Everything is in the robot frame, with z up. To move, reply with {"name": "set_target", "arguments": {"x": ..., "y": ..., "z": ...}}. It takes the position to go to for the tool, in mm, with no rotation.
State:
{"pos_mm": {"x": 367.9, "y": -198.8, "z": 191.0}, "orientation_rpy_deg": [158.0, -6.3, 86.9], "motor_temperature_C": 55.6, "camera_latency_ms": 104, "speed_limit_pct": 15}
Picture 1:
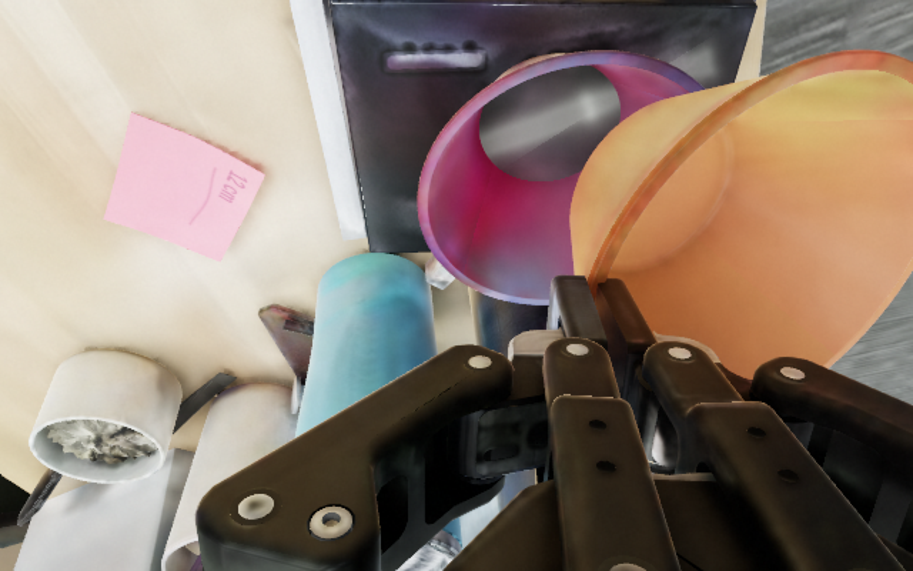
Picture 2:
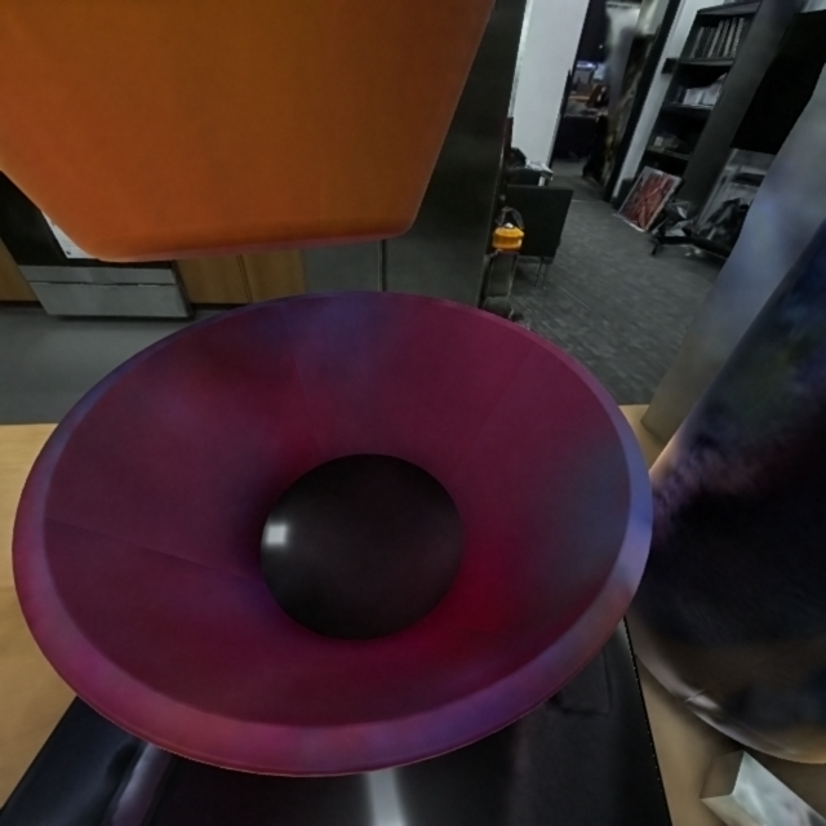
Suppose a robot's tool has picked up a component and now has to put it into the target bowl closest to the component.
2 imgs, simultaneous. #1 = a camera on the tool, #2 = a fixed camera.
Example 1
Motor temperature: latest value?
55.6 C
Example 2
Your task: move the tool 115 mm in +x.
{"name": "set_target", "arguments": {"x": 482.9, "y": -198.8, "z": 191.0}}
